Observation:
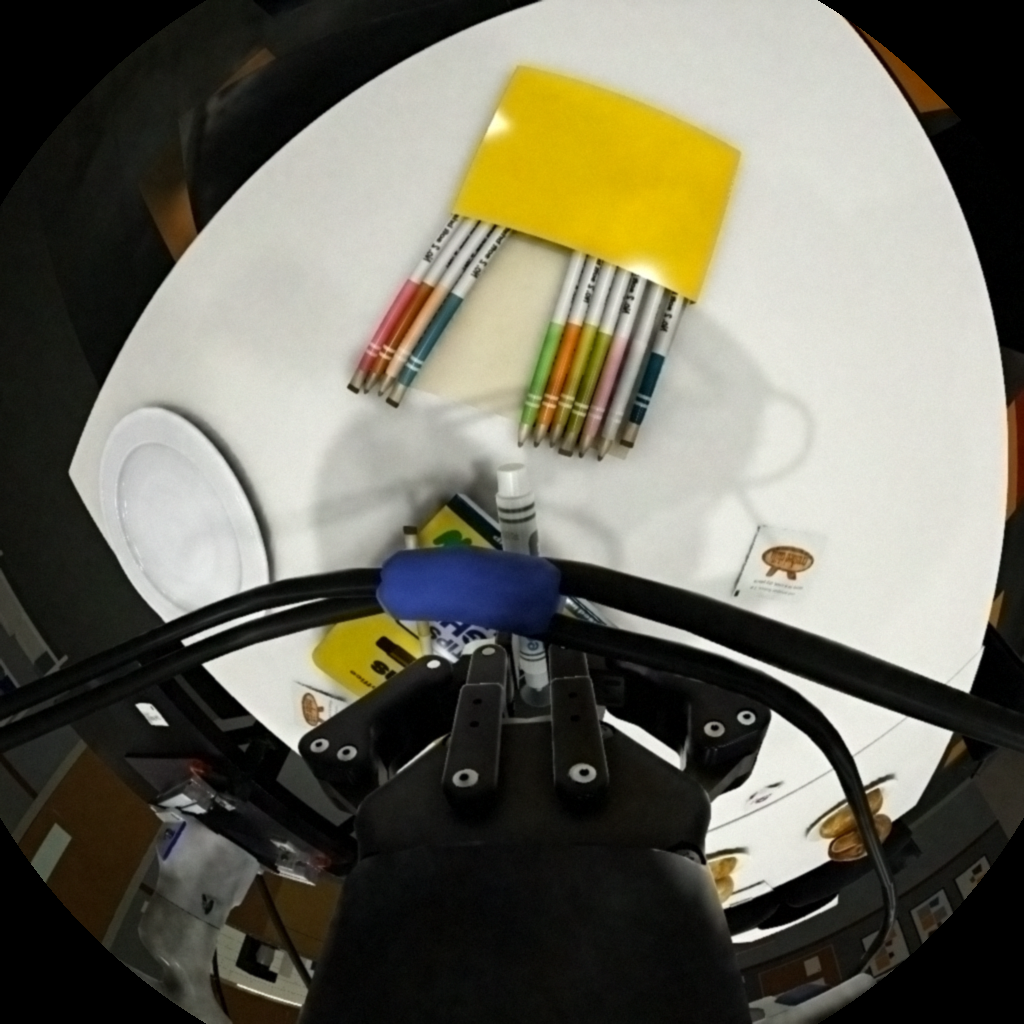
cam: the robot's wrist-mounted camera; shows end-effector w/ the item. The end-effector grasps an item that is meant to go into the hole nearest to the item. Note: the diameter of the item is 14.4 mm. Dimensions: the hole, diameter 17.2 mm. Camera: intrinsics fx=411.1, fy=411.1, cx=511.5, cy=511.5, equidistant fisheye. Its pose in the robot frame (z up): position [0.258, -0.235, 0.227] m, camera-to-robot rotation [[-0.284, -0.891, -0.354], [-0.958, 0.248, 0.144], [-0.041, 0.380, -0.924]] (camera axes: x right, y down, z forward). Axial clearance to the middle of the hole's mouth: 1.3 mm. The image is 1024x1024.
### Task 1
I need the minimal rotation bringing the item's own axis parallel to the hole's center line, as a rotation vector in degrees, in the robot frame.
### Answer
[0, 0, -8]
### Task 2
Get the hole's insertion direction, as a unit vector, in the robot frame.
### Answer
[-0.95, 0.30, 0.00]
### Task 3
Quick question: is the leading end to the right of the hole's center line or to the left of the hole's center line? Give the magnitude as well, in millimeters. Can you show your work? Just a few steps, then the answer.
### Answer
Leading end at [539, 690], hole at [539, 692]
Gap along the axis ≈ 1.3 mm
Pushed straight in, it lands at [538, 691]
Its miss has a component of 0.3 px to the left
Scale that way ≈ 2.04 px/mm
Offset = 0.3 / 2.04 = 0.1 mm
Final answer: left, 0.1 mm
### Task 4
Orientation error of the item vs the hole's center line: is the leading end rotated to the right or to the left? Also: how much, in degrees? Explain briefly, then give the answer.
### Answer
Leading end at [539, 690]
50 mm back along its center line: [529, 610]
If it were straight, that would be at [545, 609]
The difference has a component of 16.4 px to the left
At about 2.38 px/mm, that's 16.4 / 2.38 = 6.9 mm
Its back end leans asin(6.9 / 50) = 8° that way, so its leading end points to the right
Final answer: right, 8°
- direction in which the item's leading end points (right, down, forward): [0.12, 0.92, 0.38]
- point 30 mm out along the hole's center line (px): [542, 648]
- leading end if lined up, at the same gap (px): [539, 691]
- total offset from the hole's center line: 0.7 mm
